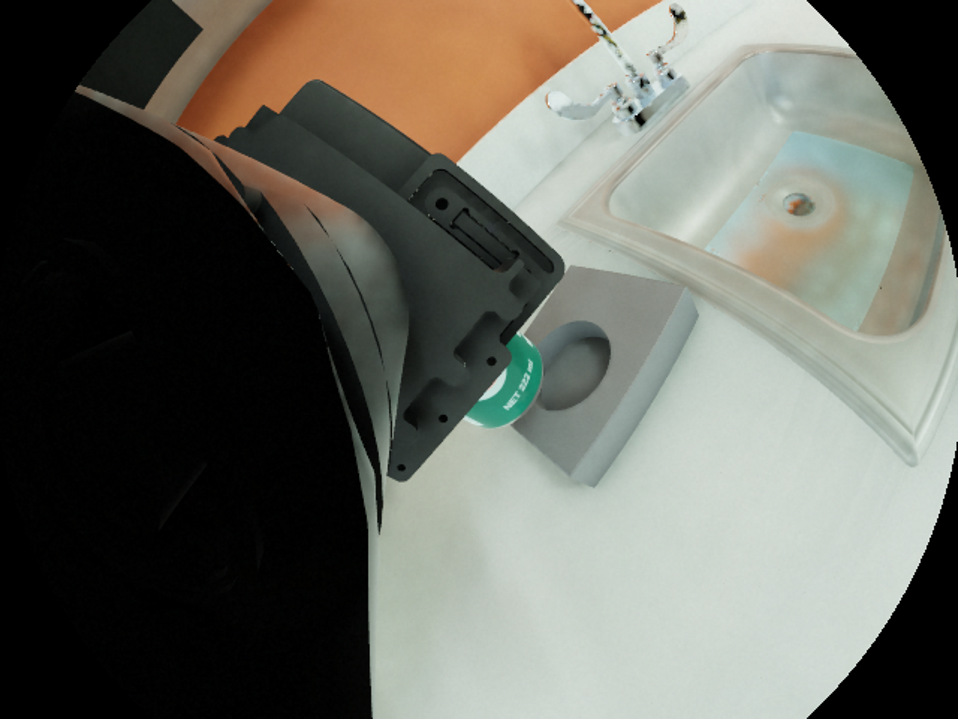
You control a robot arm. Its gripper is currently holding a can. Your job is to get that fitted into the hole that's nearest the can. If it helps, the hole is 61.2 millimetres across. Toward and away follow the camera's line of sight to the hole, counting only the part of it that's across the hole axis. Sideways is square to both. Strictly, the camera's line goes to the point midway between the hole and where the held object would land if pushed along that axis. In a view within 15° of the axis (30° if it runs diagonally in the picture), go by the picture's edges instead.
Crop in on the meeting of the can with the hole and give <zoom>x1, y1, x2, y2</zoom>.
<zoom>360, 280, 660, 580</zoom>
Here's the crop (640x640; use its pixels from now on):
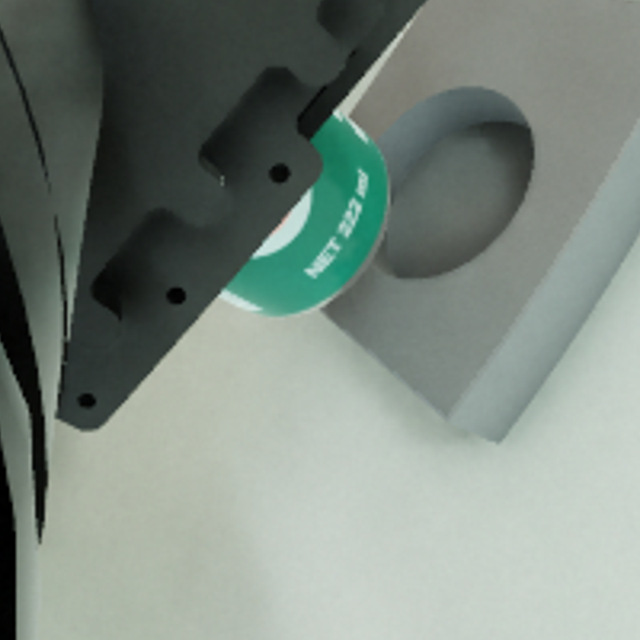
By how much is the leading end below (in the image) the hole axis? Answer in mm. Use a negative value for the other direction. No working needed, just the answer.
+31
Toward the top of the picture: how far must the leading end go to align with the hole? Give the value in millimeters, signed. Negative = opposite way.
+31
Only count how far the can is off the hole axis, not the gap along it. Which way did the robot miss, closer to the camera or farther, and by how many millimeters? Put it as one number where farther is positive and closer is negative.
+7 mm
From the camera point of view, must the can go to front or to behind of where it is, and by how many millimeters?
To front, 7 mm
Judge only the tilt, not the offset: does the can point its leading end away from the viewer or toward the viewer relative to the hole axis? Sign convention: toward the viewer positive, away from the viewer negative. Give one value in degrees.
-1
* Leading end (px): (318, 229)
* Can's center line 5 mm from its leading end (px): (306, 222)
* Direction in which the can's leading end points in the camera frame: [0.69, 0.47, 0.56]
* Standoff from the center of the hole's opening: 17 mm
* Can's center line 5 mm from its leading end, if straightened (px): (306, 221)
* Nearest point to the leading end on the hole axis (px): (403, 148)
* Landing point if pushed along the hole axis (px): (354, 254)
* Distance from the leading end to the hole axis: 32 mm
